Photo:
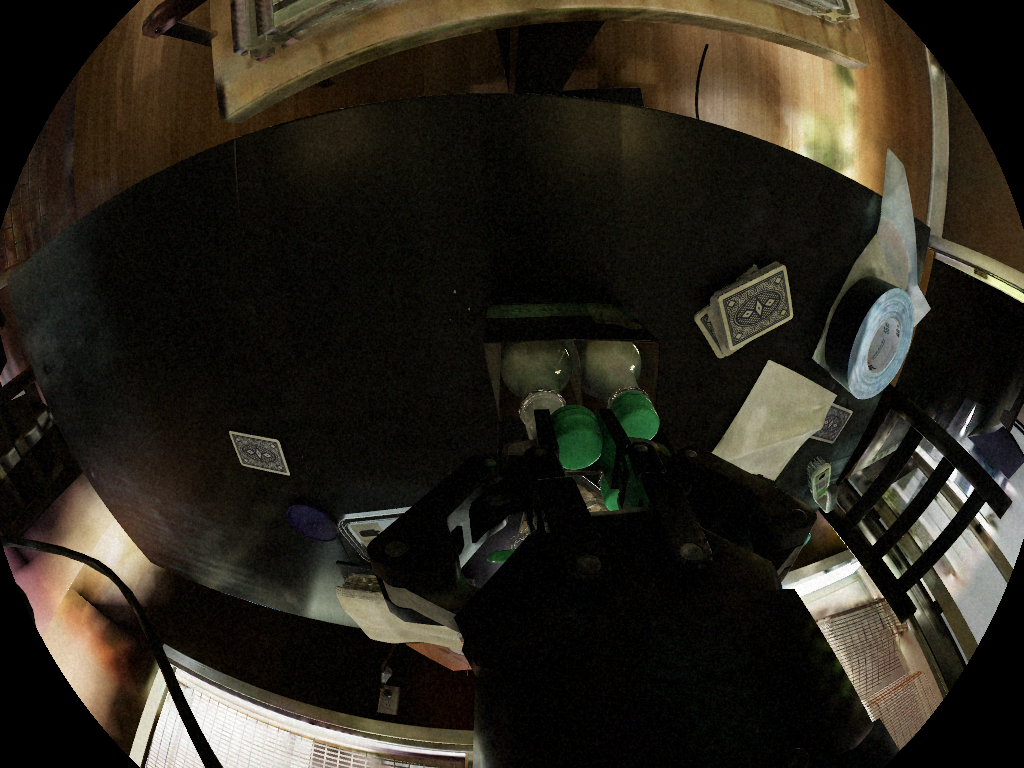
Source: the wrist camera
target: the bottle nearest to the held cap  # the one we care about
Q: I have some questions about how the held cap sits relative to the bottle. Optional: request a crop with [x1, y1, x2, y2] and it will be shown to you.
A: [480, 330, 630, 480]
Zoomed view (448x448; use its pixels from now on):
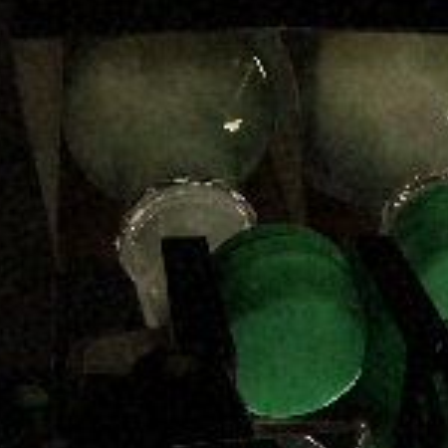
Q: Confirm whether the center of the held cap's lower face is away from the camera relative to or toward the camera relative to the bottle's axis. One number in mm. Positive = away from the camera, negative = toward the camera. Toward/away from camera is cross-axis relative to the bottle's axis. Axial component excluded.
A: -7
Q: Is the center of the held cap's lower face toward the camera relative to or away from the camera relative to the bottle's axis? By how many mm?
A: Toward, 7 mm
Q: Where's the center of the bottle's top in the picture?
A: (196,295)
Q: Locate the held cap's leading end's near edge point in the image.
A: (261,223)
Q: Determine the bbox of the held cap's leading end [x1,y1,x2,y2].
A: [195, 222, 347, 346]
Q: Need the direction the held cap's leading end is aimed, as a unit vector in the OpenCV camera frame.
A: [-0.02, -0.50, 0.87]
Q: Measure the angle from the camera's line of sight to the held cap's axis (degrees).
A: 38 degrees
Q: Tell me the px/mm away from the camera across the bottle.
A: 4.6
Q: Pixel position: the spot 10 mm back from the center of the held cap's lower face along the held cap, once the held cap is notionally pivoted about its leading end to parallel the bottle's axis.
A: (281,325)
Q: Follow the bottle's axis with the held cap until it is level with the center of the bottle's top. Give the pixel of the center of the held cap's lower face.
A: (263,250)
